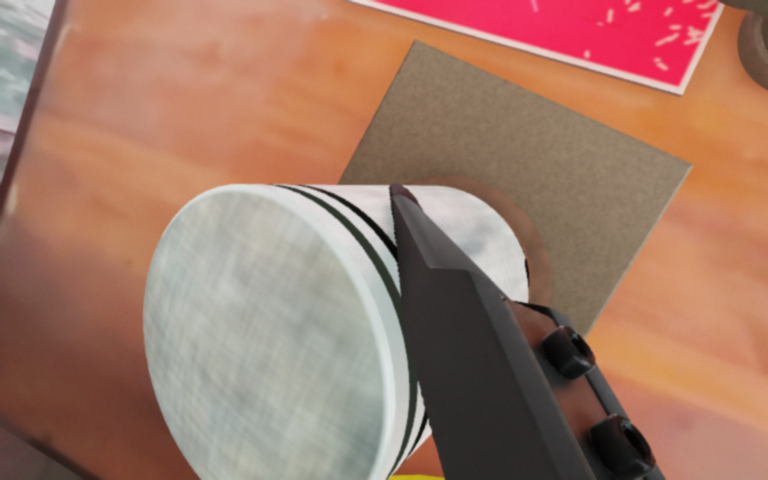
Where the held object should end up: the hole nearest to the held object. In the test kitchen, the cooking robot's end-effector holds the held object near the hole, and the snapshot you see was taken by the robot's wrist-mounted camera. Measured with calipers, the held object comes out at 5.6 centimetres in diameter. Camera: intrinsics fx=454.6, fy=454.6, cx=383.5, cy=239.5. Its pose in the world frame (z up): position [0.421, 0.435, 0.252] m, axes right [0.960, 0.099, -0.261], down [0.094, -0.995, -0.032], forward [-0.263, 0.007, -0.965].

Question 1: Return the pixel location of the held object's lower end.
(431, 283)
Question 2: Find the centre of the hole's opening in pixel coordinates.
(439, 280)
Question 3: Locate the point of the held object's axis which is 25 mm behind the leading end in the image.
(386, 302)
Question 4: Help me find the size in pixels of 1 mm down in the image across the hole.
3.1
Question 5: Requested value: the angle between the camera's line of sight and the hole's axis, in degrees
9
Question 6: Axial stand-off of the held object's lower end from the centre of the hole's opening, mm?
Hard to tell from nearly end-on: roughly 3 to 19 mm. A look from the side would settle it.
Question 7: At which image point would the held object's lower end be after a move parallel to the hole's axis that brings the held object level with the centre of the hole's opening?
(439, 280)
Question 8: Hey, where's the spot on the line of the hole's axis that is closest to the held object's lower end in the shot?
(431, 283)
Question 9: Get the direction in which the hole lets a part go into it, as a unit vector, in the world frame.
[0.00, 0.00, -1.00]
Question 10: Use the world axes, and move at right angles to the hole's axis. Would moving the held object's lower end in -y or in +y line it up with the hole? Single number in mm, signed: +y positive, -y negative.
0.0
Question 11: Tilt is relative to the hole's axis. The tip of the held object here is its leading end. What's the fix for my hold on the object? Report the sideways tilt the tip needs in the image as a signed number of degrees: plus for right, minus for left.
-17°
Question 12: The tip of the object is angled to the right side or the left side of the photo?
It is angled to the right side.
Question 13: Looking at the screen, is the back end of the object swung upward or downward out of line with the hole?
downward
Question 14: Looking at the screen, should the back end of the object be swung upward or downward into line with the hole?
upward
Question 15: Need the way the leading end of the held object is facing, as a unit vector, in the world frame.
[0.27, 0.15, -0.95]
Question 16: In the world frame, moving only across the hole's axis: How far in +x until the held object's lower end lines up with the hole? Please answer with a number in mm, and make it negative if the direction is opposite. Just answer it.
0.0
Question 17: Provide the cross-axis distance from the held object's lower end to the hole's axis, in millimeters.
0.0
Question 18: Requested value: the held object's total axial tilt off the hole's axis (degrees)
18
